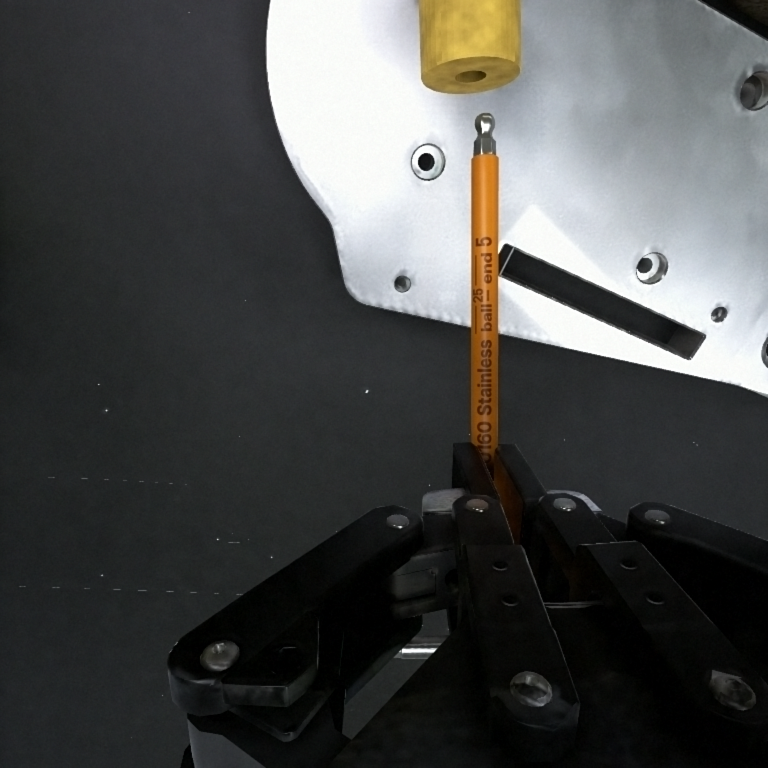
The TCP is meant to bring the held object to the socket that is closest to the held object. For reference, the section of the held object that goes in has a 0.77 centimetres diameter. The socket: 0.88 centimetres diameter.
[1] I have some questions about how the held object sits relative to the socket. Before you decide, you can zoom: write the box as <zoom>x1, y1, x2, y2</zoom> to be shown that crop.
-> <zoom>360, 0, 580, 220</zoom>
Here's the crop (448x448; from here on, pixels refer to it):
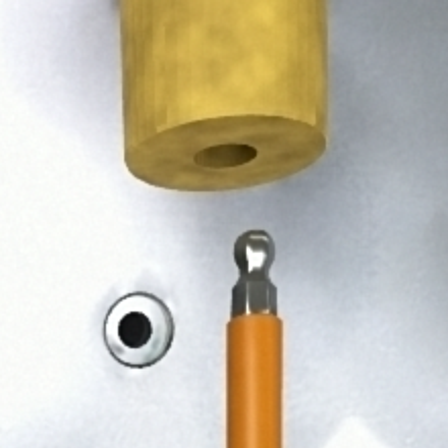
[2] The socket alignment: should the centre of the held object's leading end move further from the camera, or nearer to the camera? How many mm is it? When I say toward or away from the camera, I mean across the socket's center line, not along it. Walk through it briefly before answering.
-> Leading end at (254, 234), socket at (225, 156)
Gap along the axis ≈ 10.6 mm
Pushed straight in, it lands at (253, 153)
Its miss has a component of 0.2 px nearer to the camera
Scale that way ≈ 2.71 px/mm
Offset = 0.2 / 2.71 = 0.1 mm
So: further, 0.1 mm
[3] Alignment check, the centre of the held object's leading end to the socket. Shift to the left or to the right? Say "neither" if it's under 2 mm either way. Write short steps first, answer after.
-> Leading end at (254, 234), socket at (225, 156)
Gap along the axis ≈ 10.6 mm
Pushed straight in, it lands at (253, 153)
Its miss has a component of 28.0 px to the right
Scale that way ≈ 7.39 px/mm
Offset = 28.0 / 7.39 = 3.8 mm
So: left
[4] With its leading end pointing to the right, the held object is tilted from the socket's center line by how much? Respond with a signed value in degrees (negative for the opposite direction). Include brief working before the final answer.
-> Leading end at (254, 234)
20 mm back along its center line: (254, 381)
If it were straight, that would be at (257, 383)
The difference has a component of 2.6 px to the left
At about 7.25 px/mm, that's 2.6 / 7.25 = 0.4 mm
Its rear end leans asin(0.4 / 20) = 1° that way, so its leading end points to the right
So: 1
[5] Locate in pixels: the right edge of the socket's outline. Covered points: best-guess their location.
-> (257, 152)
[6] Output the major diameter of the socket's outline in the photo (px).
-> 65 px
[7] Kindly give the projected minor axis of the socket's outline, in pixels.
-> 24 px
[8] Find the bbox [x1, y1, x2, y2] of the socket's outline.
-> [193, 143, 257, 168]
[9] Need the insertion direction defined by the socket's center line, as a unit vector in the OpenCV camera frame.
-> [-0.04, -0.99, -0.13]
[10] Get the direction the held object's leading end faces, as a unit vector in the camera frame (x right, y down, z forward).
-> [-0.01, -1.00, -0.08]
